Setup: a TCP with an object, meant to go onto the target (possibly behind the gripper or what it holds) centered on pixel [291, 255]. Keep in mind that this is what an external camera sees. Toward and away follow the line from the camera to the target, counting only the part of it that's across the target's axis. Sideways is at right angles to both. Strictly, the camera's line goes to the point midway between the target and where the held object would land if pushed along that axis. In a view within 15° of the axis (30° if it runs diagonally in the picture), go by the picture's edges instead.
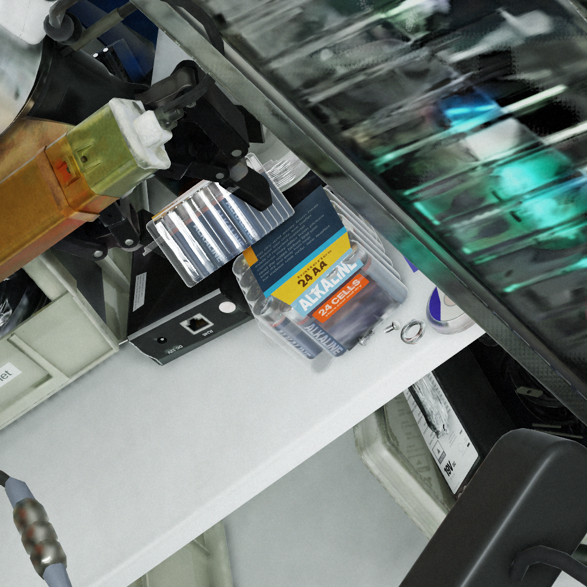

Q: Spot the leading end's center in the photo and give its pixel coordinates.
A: (243, 250)

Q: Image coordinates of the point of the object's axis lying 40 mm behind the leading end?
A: (201, 191)

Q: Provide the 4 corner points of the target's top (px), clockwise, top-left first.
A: (228, 263), (320, 182), (358, 248), (261, 332)

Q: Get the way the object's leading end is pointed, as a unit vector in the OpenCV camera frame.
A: [0.58, 0.82, 0.04]

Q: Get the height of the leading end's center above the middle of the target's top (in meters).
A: 0.024 m

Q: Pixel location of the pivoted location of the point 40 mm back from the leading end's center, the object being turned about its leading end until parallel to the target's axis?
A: (197, 210)

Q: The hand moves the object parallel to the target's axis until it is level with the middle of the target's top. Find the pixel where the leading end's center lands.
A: (269, 273)

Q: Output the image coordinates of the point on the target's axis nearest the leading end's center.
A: (265, 232)

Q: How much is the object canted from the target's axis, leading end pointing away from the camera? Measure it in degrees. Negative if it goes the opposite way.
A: -33.5

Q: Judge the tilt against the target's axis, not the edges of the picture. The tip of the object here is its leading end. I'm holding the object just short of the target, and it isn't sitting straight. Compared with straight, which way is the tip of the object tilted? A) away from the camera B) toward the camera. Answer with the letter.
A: B

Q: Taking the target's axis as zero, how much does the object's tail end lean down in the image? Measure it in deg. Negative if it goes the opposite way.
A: -13.3

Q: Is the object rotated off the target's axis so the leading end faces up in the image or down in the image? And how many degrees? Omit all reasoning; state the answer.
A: down, 13.3°

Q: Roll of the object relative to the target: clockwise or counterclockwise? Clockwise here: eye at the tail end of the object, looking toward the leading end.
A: clockwise

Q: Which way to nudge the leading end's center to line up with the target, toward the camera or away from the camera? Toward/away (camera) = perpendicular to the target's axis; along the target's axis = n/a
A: toward

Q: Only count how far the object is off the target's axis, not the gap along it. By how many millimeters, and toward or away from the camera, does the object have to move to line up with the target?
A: 5 mm toward the camera.
